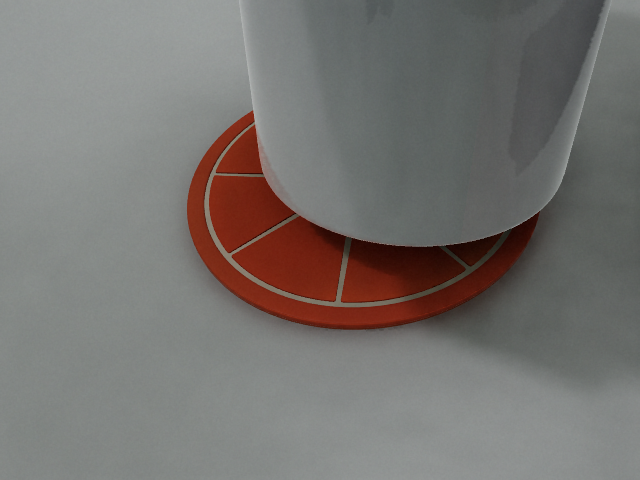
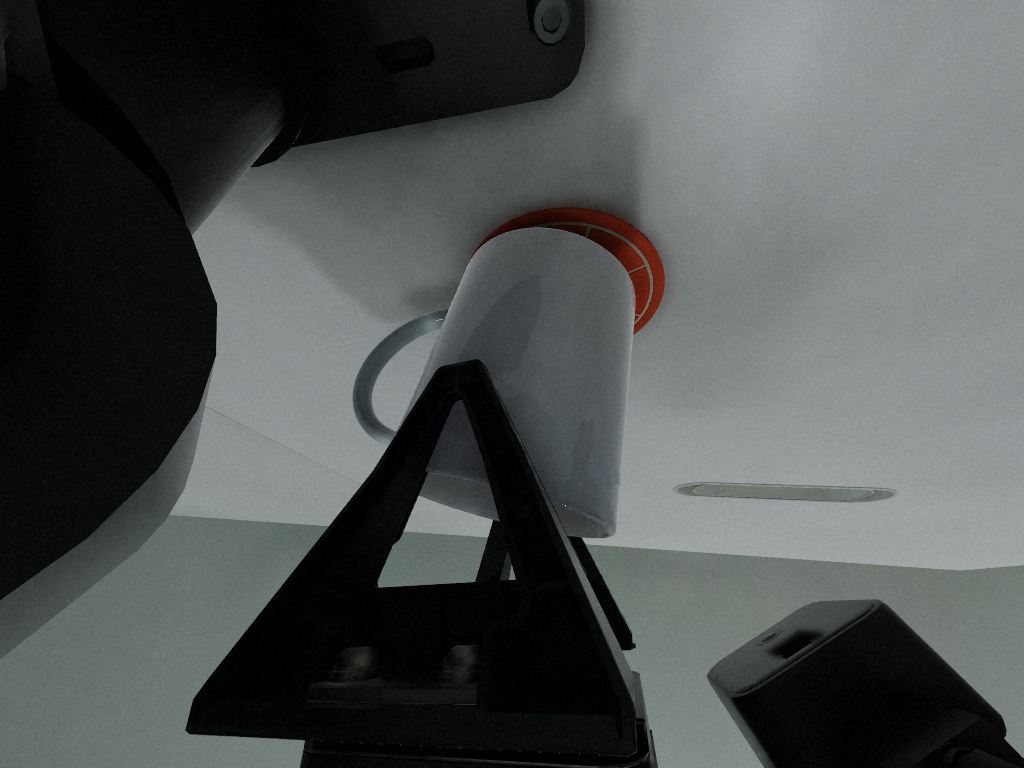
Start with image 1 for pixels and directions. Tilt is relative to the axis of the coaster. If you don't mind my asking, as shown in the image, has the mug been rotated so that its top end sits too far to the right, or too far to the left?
Its top end sits 4° too far to the right.
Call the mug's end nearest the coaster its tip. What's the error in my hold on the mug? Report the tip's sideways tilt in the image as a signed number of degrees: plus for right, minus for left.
-4°
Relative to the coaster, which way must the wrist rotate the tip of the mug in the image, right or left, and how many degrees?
Right, 4 degrees
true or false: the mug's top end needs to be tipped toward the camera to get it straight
true
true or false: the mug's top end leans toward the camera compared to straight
false
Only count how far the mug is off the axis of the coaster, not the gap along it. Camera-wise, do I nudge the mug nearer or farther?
farther
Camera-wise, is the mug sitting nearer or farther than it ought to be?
nearer
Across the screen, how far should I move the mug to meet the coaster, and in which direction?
13.8 mm to the left
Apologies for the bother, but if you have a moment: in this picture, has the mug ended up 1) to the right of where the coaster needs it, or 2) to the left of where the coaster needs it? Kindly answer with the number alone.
1
